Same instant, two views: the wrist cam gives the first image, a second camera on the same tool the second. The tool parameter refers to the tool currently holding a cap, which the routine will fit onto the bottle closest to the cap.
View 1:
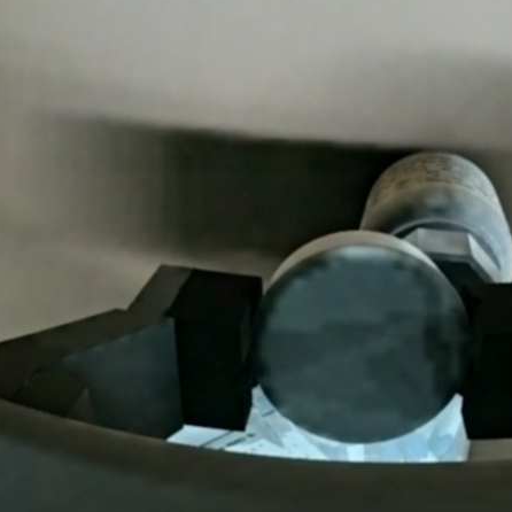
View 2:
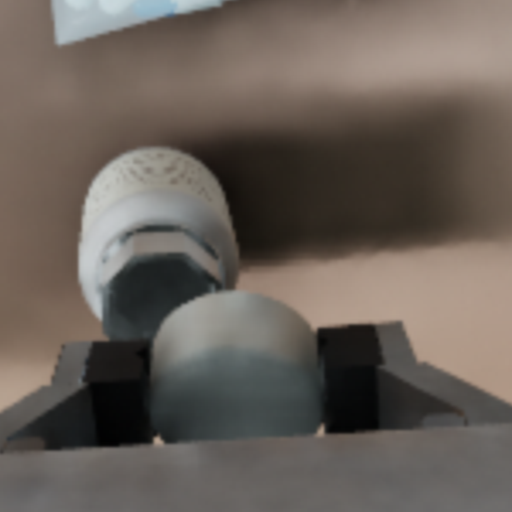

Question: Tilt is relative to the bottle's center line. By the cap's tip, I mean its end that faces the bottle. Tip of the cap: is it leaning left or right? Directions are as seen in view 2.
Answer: Right.
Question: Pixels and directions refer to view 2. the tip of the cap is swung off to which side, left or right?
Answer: right
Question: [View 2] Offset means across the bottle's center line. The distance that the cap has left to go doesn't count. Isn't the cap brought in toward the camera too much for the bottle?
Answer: No
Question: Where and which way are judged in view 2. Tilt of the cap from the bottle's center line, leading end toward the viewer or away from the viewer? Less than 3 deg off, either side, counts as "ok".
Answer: Toward
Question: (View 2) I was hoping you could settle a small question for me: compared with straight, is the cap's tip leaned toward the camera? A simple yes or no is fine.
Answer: Yes
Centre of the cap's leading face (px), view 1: (357, 322)
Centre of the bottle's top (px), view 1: (435, 310)
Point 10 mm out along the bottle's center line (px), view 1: (436, 339)
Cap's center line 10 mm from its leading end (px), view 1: (360, 342)
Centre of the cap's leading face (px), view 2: (236, 354)
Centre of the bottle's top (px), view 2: (162, 309)
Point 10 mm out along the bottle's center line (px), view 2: (163, 333)
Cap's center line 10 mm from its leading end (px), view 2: (235, 395)
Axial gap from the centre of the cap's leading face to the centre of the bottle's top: 13.1 mm
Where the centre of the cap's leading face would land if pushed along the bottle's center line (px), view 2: (229, 321)
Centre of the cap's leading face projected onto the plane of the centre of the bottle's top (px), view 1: (365, 285)
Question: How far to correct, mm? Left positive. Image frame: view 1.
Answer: -12.4 mm
